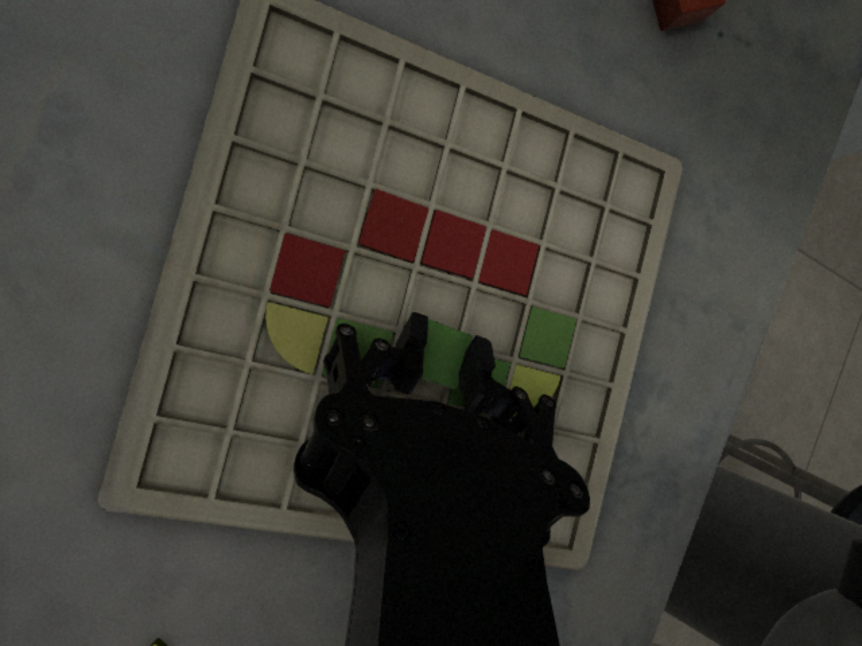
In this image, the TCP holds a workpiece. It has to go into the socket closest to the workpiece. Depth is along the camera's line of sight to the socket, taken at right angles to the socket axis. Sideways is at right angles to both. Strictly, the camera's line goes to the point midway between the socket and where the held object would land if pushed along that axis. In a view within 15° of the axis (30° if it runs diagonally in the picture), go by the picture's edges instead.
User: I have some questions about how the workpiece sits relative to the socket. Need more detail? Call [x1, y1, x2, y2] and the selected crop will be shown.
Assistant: [350, 260, 540, 450]
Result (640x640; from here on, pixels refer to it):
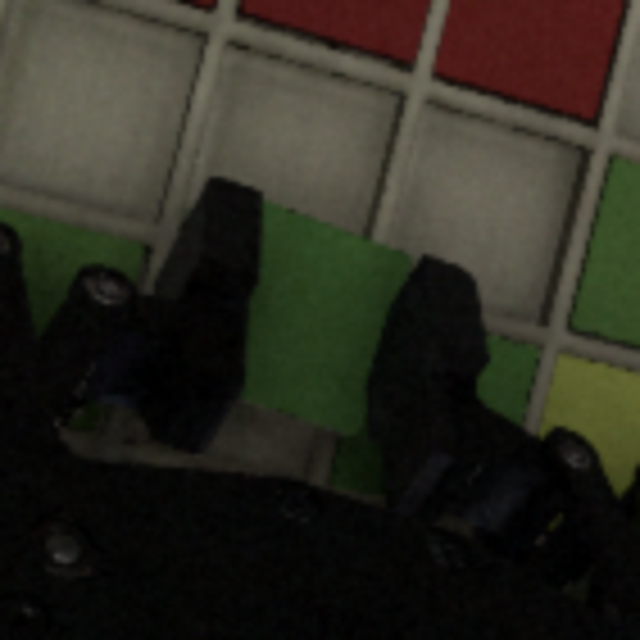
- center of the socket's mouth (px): (241, 369)
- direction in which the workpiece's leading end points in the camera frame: [-0.28, 0.09, 0.96]
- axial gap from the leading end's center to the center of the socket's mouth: 3.5 mm
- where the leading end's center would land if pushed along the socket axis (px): (285, 313)
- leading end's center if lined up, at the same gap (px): (247, 373)
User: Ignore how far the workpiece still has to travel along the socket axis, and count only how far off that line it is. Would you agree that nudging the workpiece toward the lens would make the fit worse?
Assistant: No
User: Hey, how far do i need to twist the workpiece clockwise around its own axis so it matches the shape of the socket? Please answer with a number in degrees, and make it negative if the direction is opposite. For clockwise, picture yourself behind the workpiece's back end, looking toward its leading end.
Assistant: -5
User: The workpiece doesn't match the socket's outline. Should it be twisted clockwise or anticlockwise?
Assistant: anticlockwise
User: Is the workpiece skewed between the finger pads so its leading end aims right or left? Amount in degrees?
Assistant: Unclear from this view: probably between 4° left and 35° right. I'd look again from closer, or from another side.
